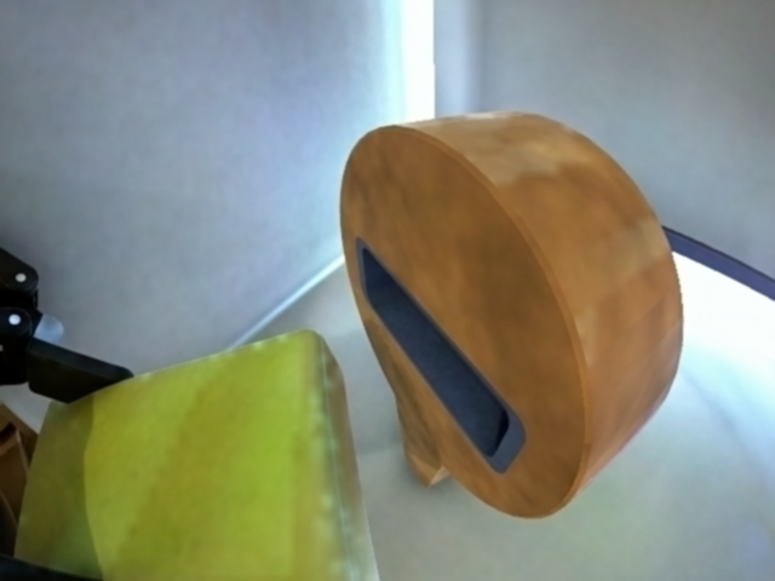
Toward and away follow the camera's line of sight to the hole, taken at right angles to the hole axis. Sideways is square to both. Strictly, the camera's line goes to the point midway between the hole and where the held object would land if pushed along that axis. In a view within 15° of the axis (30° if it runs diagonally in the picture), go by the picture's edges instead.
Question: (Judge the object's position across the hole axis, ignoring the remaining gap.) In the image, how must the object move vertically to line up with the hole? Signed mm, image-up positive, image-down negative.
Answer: +19.2 mm
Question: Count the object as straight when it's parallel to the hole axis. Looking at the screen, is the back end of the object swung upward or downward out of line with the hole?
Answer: upward
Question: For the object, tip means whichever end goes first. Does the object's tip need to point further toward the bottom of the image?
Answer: No
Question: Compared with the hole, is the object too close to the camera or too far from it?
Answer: Too close
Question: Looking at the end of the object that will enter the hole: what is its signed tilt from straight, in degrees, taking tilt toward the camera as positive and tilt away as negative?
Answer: 17.0°
